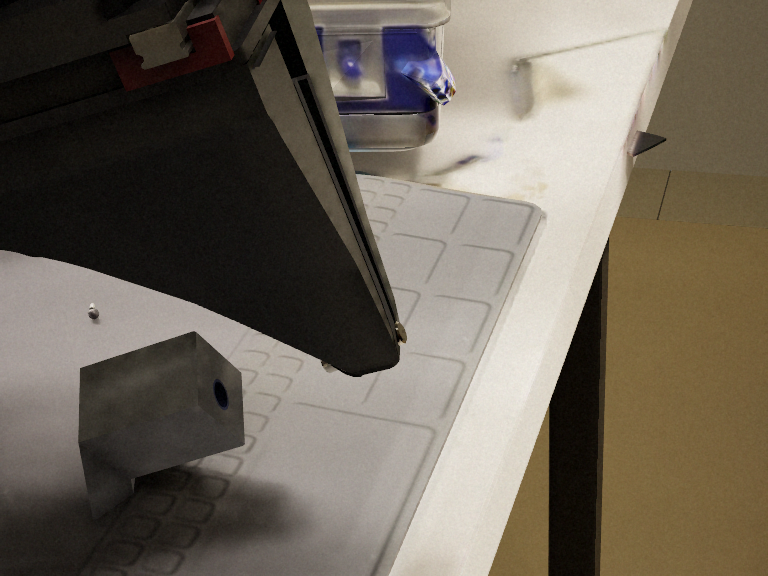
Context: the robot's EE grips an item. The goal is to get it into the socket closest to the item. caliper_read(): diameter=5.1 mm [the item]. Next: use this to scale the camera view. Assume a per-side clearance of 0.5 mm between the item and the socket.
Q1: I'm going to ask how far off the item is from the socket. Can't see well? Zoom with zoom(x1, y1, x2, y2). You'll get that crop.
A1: zoom(160, 220, 480, 540)
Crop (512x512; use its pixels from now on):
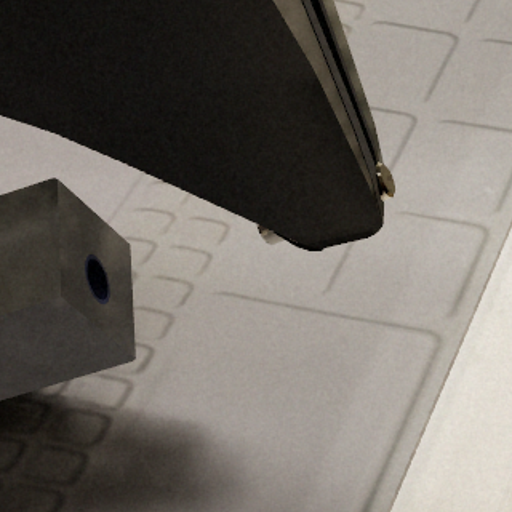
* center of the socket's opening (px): (97, 279)
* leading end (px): (264, 228)
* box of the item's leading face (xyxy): [254, 211, 273, 246]
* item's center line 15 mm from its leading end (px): (358, 190)
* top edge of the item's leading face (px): (257, 211)
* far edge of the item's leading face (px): (270, 226)
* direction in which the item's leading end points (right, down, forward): [-0.88, 0.36, 0.32]
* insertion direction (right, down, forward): [-0.91, 0.29, 0.28]
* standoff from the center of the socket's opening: 26 mm
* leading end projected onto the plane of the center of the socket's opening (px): (97, 280)
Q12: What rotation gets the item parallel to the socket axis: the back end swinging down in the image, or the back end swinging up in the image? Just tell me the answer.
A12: down
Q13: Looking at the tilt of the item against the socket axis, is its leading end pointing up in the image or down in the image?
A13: down
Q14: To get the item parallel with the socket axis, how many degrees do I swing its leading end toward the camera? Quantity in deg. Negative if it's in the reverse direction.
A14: +2
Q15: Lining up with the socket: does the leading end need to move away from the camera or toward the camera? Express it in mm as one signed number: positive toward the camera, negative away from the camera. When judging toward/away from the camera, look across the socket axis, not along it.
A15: 0
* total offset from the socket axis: 0 mm
